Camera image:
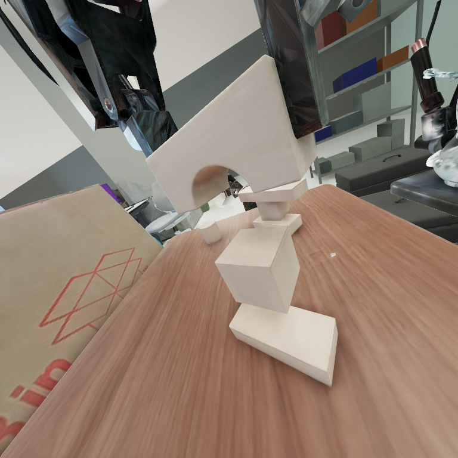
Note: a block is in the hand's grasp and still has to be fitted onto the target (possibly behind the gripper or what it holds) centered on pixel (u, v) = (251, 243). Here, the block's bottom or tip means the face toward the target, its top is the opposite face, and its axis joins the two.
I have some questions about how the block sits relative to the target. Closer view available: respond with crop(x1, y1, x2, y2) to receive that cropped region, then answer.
crop(190, 60, 420, 290)
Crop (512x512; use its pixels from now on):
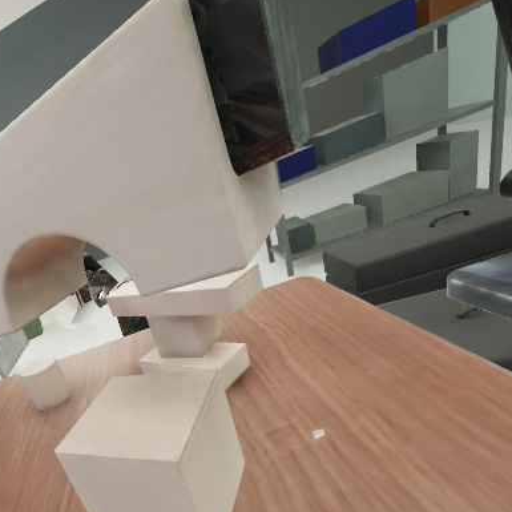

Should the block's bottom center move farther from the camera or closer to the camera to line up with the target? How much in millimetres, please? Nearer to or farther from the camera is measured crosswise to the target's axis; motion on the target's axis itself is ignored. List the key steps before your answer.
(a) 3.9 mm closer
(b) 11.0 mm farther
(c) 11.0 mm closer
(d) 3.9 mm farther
Bottom at (107, 288), target at (137, 408)
Gap along the axis ≈ 26.1 mm
Pushed straight on, it lands at (147, 394)
Its miss has a component of 8.8 px farther from the camera
Scale that way ≈ 2.26 px/mm
Offset = 8.8 / 2.26 = 3.9 mm
=> a

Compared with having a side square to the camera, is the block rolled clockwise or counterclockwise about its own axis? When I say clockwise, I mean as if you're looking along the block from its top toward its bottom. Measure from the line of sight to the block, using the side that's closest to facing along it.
clockwise

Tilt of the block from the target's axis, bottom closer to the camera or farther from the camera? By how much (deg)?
3° closer

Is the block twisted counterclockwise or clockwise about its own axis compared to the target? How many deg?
2° clockwise

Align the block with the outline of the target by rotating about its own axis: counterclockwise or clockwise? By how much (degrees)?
2° counterclockwise

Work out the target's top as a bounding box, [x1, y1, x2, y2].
[50, 366, 220, 461]

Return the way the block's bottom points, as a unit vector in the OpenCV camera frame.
[0.41, 0.84, 0.35]

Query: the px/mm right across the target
4.5
